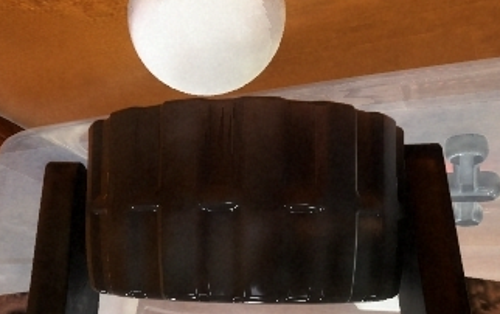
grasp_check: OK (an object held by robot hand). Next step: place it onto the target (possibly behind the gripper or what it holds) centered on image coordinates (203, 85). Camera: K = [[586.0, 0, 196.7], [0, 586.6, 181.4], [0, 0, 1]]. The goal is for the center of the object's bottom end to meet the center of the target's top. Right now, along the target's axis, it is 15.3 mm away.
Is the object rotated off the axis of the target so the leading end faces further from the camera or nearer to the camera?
Nearer
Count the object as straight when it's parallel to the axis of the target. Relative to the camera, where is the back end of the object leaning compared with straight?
Away from the camera
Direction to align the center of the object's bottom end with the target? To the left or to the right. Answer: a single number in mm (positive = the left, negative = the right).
+9
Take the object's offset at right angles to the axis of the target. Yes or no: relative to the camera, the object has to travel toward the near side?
No
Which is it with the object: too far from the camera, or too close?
Too close to the camera, 9 mm.
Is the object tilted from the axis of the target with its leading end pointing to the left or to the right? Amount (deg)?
Left, 1 deg
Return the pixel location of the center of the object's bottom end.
(242, 134)
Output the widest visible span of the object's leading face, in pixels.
313 px
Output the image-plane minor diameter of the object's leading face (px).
67 px
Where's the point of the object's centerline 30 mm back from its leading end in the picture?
(241, 285)
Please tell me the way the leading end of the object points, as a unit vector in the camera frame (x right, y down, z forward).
[0.02, -0.99, 0.13]
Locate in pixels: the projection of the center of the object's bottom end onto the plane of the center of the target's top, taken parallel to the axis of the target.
(243, 66)
